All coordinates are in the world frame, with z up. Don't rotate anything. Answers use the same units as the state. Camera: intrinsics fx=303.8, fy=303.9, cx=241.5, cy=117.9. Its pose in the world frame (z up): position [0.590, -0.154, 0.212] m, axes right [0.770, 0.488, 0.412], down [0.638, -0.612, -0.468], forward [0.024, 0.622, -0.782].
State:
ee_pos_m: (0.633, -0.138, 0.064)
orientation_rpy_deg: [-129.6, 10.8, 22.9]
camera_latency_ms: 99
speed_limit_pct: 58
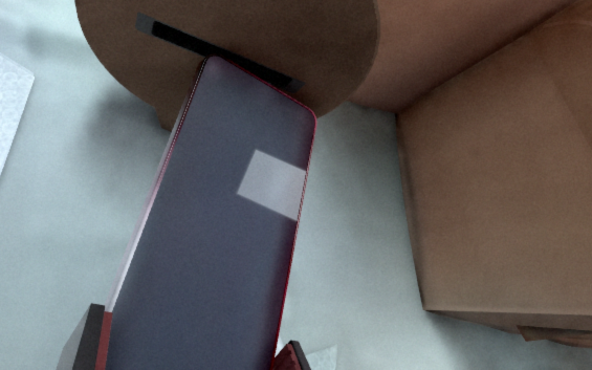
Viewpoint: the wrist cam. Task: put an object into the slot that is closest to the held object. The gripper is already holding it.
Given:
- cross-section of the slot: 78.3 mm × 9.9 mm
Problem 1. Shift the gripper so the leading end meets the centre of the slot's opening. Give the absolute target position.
(0.607, -0.146, 0.069)
